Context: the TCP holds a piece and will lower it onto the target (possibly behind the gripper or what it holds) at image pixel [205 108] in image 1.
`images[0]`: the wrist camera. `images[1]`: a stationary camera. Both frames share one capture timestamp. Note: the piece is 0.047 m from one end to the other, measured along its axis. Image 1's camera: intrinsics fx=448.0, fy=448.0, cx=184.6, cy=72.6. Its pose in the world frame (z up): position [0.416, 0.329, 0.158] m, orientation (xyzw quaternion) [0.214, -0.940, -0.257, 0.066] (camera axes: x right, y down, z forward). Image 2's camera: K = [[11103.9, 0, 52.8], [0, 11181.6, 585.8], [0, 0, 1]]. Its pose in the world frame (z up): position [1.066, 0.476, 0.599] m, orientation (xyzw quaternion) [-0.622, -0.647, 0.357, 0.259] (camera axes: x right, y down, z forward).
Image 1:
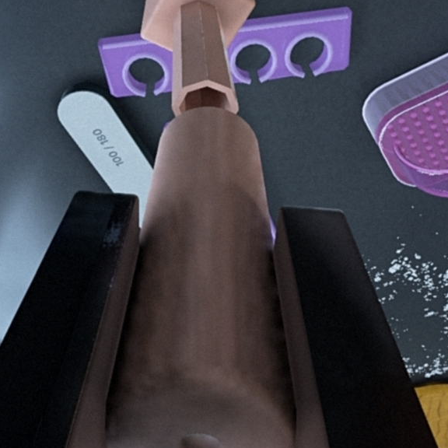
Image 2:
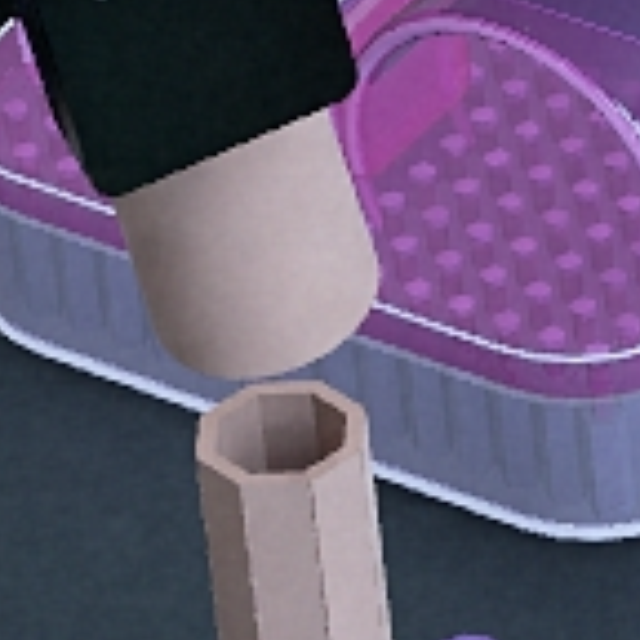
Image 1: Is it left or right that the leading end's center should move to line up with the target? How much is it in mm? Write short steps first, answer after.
Leading end at (208, 152), target at (205, 108)
Gap along the axis ≈ 13.5 mm
Pushed straight on, it lands at (204, 108)
Its miss has a component of 0.7 px left
Scale that way ≈ 4.86 px/mm
Offset = 0.7 / 4.86 = 0.1 mm
Answer: 0.1 mm right
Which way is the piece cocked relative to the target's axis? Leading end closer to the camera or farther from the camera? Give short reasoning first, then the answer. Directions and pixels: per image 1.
Leading end at (208, 152)
30 mm back along its center line: (204, 283)
If it were straight, that would be at (223, 314)
The difference has a component of 27.7 px closer to the camera
At about 5.01 px/mm, that's 27.7 / 5.01 = 5.5 mm
Its back end leans asin(5.5 / 30) = 11° that way, so its leading end points farther from the camera
Answer: Farther
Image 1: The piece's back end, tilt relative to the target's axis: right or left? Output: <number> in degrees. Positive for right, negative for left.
-3
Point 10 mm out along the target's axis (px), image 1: (208, 139)
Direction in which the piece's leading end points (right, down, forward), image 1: [0.06, -0.35, 0.93]
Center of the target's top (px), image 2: (280, 433)
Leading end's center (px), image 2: (265, 293)
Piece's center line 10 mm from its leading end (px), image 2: (234, 201)
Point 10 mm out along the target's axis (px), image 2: (268, 329)
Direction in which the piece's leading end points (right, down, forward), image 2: [0.24, 0.67, 0.70]
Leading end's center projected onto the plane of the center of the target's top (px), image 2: (282, 434)
